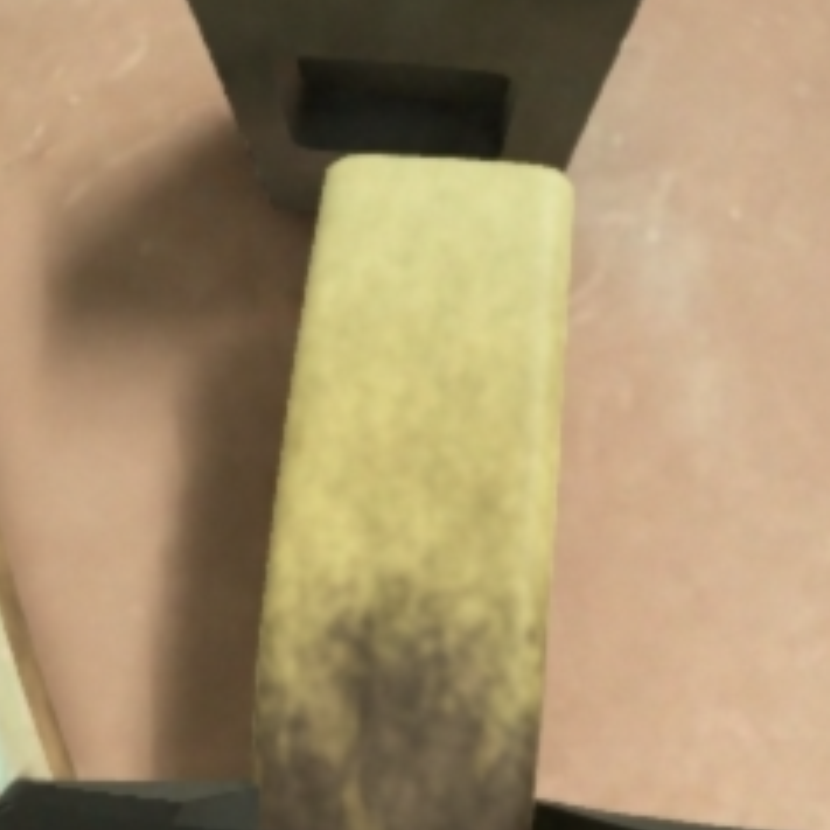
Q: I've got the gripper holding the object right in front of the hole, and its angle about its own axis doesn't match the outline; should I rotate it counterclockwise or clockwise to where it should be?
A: Rotate it 7° clockwise.

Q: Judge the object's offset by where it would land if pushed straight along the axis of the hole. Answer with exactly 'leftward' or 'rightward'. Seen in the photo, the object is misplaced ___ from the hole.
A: rightward
